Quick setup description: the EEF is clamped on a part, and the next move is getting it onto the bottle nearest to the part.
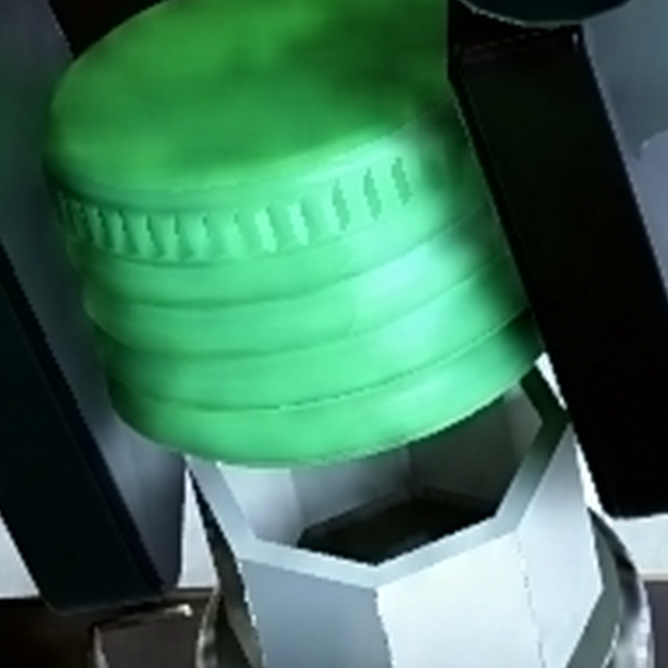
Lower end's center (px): (350, 344)
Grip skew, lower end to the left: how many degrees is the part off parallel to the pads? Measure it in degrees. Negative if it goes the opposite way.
0
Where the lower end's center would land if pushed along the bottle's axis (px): (373, 441)
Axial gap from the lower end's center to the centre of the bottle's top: 7.6 mm
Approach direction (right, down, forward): [0.17, 0.73, 0.66]
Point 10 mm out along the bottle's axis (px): (346, 312)
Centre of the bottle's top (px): (375, 440)
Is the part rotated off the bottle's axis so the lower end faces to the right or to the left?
Right
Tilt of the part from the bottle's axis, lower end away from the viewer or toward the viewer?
Toward
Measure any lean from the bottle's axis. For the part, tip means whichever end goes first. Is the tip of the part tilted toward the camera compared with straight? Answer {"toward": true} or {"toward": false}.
{"toward": true}
